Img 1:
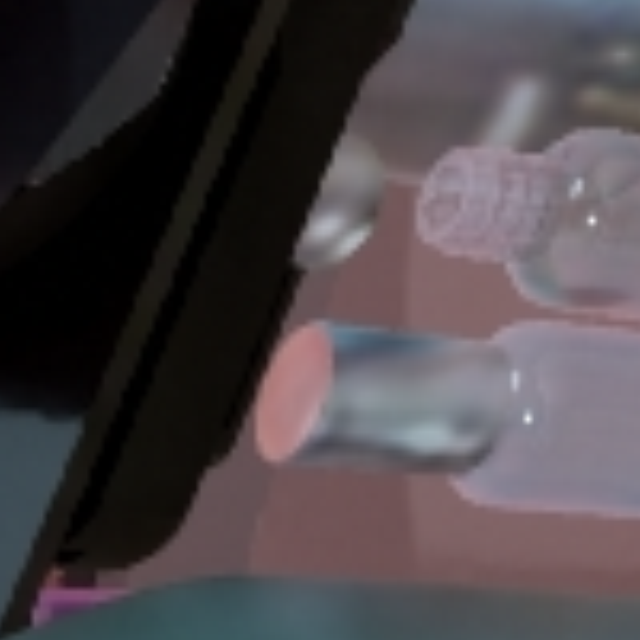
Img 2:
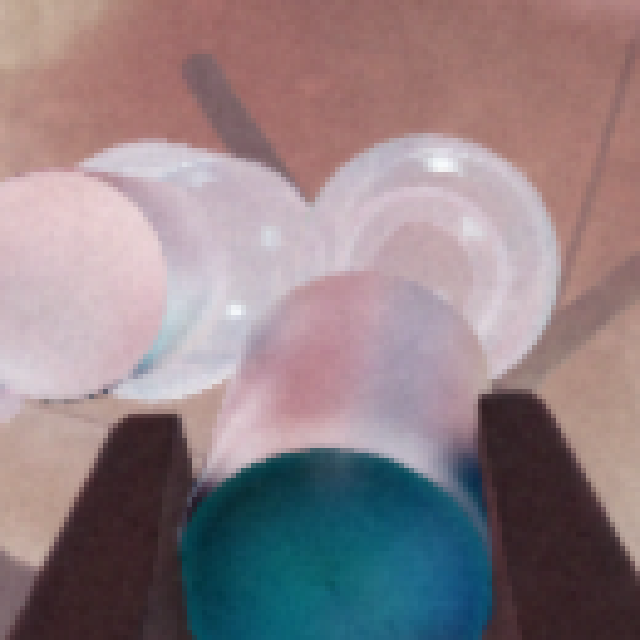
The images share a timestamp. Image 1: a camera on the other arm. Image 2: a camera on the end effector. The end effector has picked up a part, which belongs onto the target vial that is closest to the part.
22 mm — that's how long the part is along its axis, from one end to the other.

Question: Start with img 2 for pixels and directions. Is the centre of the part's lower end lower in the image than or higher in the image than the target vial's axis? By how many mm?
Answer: lower, 6 mm
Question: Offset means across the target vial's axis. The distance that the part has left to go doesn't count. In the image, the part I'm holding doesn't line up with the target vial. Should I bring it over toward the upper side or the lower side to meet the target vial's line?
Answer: upper
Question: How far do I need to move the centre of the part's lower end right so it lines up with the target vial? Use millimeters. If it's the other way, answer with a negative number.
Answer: 3
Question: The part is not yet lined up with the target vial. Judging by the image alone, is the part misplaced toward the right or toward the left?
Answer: Toward the left
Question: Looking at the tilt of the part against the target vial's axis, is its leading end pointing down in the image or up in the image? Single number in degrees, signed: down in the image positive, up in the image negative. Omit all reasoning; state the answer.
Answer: -20
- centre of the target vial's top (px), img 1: (444, 196)
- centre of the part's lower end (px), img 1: (323, 201)
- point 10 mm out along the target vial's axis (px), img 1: (363, 183)
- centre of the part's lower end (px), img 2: (363, 388)
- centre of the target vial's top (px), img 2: (418, 277)
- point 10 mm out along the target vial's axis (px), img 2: (411, 284)
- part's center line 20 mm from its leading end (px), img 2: (336, 567)
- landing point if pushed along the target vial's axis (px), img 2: (382, 359)
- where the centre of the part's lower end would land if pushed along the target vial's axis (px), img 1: (463, 223)
